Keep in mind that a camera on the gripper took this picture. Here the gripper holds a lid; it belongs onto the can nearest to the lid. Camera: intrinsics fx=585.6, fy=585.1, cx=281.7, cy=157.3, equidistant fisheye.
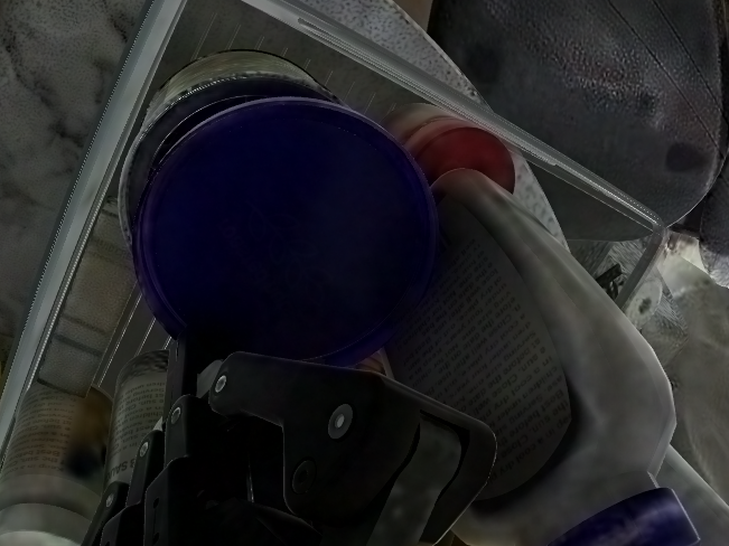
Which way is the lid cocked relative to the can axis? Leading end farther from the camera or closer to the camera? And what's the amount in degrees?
Farther, 3°
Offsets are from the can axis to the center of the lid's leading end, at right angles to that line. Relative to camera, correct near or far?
Near
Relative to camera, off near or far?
Far
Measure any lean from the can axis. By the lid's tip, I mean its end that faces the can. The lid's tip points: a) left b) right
b
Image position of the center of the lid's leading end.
[285, 244]
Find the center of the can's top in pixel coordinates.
[255, 208]
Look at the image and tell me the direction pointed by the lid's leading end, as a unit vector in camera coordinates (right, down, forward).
[-0.07, -0.26, 0.96]
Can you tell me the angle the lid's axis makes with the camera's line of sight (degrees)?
24°
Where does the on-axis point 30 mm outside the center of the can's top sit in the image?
[265, 250]
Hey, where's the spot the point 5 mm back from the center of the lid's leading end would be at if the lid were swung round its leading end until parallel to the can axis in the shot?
[288, 252]
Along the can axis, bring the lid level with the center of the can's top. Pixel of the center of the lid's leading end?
[277, 220]
